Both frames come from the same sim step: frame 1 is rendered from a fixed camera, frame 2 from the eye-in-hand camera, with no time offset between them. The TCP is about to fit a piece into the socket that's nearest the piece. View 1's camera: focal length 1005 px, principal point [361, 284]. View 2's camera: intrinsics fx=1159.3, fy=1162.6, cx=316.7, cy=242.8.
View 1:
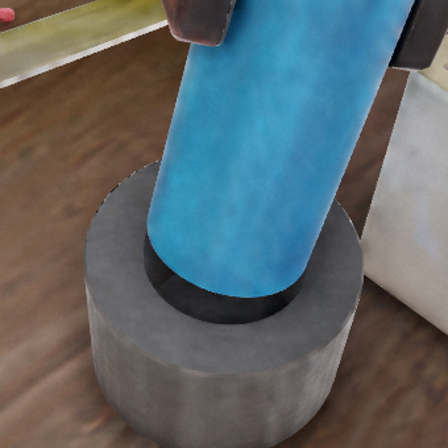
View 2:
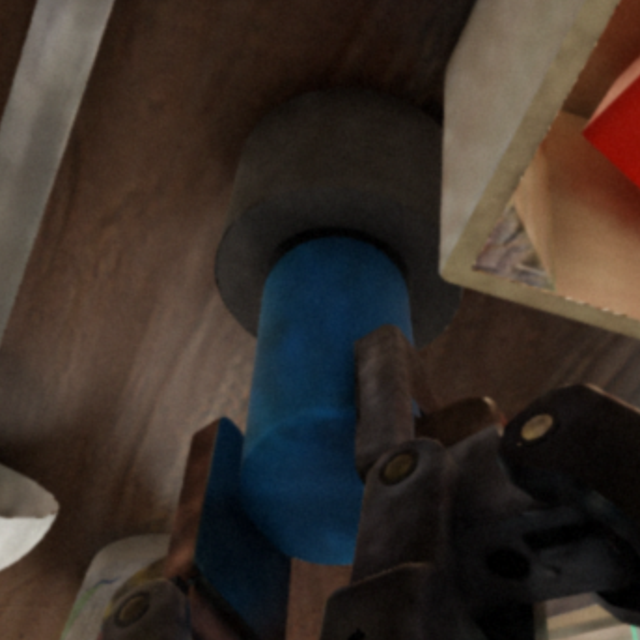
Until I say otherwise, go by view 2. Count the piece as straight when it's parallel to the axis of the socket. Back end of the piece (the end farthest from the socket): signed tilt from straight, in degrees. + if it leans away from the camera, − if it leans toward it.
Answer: -15°
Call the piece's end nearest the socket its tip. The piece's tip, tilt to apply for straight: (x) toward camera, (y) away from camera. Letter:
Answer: x
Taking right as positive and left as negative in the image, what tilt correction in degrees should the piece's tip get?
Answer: 4°
